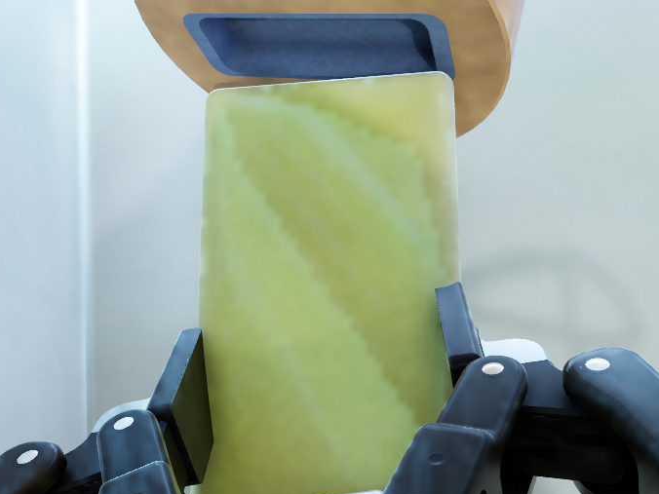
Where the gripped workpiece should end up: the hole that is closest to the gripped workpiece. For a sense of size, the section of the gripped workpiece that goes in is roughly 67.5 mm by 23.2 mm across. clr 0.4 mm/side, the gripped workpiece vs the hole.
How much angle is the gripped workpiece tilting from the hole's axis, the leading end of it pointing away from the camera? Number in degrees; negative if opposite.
-4

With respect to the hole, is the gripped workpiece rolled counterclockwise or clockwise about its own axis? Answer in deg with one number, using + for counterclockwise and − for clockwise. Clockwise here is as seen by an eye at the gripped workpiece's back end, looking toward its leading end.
-9

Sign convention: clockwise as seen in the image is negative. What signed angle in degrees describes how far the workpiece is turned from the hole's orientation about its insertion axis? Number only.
-9

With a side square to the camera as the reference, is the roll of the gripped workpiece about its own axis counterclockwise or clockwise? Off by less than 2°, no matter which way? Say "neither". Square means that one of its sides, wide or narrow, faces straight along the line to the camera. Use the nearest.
Counterclockwise

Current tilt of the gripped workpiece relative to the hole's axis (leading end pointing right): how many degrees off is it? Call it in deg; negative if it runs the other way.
-17

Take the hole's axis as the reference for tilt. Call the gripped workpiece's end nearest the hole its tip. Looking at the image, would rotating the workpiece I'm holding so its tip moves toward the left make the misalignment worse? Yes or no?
Yes

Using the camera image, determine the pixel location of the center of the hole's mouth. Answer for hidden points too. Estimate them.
(315, 48)

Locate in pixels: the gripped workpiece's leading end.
(330, 94)

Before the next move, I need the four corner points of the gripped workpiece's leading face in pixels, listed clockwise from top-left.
(206, 85), (448, 65), (448, 101), (229, 118)

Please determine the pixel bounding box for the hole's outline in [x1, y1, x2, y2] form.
[193, 17, 439, 80]

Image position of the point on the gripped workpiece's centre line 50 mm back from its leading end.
(331, 268)

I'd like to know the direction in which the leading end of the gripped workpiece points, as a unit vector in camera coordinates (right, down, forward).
[0.00, -0.98, 0.20]

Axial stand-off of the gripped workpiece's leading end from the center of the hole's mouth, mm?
11.5 mm

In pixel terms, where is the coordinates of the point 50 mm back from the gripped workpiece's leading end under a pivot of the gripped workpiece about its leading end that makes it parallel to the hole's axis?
(278, 254)

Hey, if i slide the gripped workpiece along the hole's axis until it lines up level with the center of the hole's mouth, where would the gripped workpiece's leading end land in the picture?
(341, 60)

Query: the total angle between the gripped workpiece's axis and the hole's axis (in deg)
17°
